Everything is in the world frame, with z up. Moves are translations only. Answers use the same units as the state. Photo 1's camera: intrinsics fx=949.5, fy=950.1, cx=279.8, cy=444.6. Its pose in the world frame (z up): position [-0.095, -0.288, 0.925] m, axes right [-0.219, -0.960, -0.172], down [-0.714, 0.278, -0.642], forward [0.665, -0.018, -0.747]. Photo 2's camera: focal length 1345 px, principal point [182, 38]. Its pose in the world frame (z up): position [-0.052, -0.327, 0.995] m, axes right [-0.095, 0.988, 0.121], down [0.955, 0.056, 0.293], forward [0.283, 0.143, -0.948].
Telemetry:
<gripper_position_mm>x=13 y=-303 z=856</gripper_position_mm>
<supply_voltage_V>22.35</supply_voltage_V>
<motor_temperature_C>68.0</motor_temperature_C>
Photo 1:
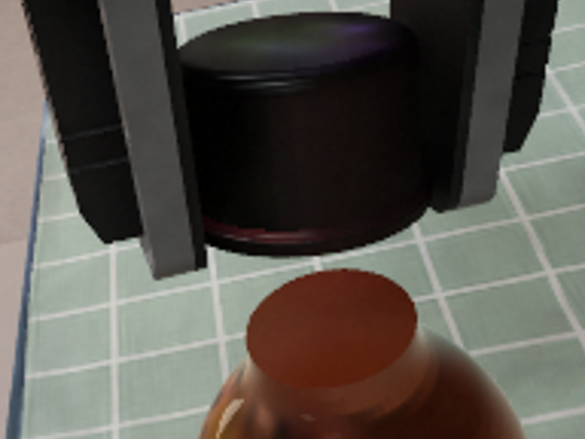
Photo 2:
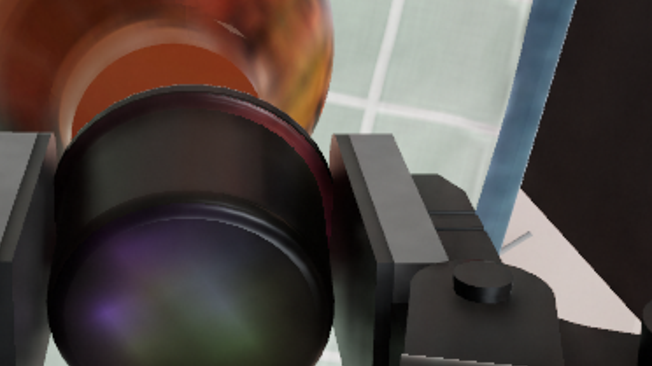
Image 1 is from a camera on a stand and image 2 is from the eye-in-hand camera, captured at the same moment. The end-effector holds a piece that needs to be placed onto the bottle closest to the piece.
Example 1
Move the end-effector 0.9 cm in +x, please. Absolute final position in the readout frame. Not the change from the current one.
x=22 y=-303 z=856
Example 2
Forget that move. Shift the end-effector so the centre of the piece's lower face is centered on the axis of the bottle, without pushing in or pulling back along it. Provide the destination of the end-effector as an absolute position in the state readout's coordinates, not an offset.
x=13 y=-303 z=856
